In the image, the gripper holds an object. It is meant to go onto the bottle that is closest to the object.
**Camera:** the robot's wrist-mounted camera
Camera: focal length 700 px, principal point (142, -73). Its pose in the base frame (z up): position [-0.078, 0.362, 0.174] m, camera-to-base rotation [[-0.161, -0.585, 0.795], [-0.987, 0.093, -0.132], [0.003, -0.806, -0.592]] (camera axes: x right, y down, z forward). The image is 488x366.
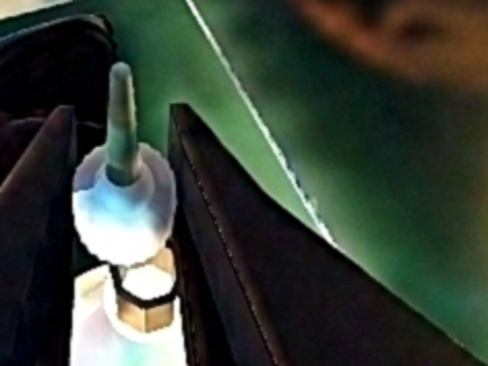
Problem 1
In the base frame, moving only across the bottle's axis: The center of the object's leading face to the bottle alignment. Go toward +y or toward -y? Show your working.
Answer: Move to the right ≈ 3.7 mm, along [-0.15, -0.99, 0.00]
Move away from the viewer ≈ -7.3 mm, along [0.99, -0.15, 0.00]
y: 3.7 × -0.99 + -7.3 × -0.15 = -2.6 mm
=> -y
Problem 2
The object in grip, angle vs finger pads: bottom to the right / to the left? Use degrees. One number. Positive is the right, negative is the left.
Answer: 1
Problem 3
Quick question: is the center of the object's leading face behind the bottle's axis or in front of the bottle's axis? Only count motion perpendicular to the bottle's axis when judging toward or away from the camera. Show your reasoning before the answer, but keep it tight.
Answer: Bottom at (124, 211), bottle at (148, 269)
Gap along the axis ≈ 4.0 mm
Pushed straight on, it lands at (125, 225)
Its miss has a component of 43.8 px away from the viewer
Scale that way ≈ 6.02 px/mm
Offset = 43.8 / 6.02 = 7.3 mm
=> Behind
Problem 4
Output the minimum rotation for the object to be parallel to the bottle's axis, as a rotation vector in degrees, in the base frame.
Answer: [2, 14, 0]
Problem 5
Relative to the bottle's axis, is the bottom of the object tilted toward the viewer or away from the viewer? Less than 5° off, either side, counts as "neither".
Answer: Away
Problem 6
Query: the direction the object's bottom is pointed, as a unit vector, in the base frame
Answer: [0.24, -0.03, -0.97]
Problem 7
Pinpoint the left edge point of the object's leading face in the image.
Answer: (73, 212)
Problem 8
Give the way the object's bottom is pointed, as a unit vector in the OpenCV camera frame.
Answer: [-0.01, 0.64, 0.77]
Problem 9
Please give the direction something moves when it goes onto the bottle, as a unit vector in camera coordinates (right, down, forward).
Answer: [0.00, 0.81, 0.59]
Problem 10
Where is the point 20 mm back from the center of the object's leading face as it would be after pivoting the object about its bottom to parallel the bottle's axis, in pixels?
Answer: (123, 132)
